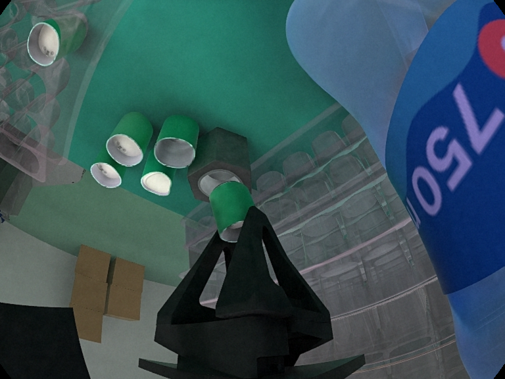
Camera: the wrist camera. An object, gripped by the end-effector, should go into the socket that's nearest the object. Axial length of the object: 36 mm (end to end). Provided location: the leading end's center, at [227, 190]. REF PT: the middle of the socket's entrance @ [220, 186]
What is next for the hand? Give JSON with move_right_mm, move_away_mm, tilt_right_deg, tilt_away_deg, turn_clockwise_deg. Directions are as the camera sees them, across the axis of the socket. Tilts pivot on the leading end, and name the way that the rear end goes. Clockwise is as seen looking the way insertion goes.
{"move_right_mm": -5.4, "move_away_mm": 3.1, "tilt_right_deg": -14, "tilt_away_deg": -2, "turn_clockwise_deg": 0}
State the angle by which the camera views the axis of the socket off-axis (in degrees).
49
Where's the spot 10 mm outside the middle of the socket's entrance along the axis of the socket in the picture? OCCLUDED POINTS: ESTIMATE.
[220, 196]
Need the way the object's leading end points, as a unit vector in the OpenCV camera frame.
[-0.33, -0.76, 0.56]
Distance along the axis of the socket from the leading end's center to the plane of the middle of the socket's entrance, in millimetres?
7.7 mm
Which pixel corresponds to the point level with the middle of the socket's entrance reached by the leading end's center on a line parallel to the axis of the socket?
[227, 183]
